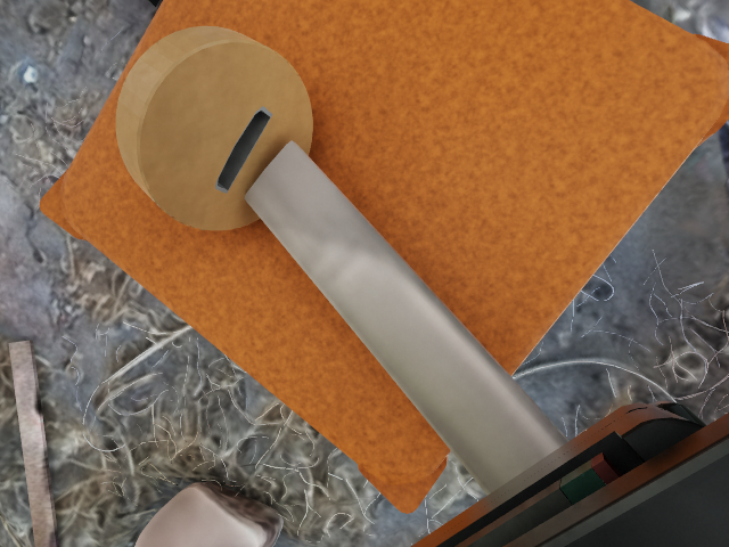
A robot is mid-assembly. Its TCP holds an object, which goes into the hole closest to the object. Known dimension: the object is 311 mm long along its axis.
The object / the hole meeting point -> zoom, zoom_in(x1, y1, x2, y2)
zoom_in(150, 30, 510, 390)
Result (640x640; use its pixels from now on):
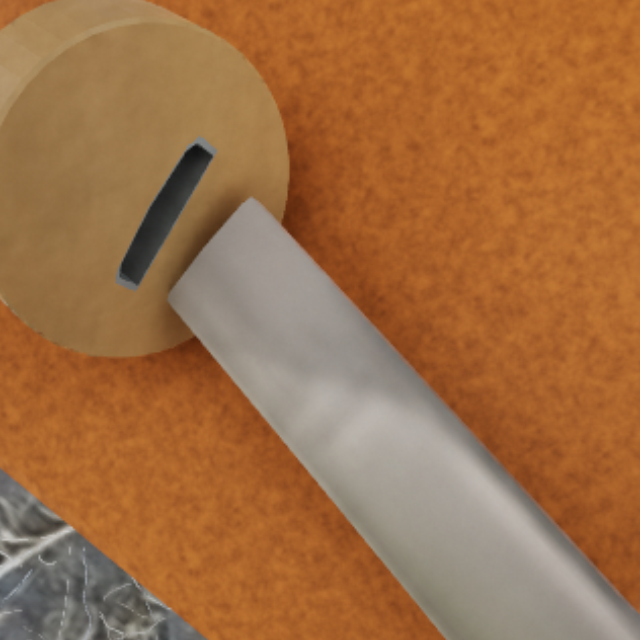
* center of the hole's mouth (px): (162, 214)
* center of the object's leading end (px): (210, 250)
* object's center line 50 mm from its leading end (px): (362, 428)
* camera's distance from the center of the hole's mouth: 13.3 cm
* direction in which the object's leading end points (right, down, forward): [-0.64, -0.74, 0.21]
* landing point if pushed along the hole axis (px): (199, 242)
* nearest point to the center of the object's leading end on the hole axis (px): (174, 223)
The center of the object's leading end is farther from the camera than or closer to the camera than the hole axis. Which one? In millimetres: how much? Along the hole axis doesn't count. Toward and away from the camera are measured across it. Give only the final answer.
farther, 11.3 mm
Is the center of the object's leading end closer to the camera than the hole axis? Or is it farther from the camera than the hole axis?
farther
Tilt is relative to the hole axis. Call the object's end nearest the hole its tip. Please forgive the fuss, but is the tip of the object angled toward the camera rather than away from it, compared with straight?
Yes
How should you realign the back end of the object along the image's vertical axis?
Tilt it up
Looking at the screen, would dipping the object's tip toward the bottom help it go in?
Yes
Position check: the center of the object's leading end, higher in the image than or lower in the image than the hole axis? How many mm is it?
lower, 0.2 mm
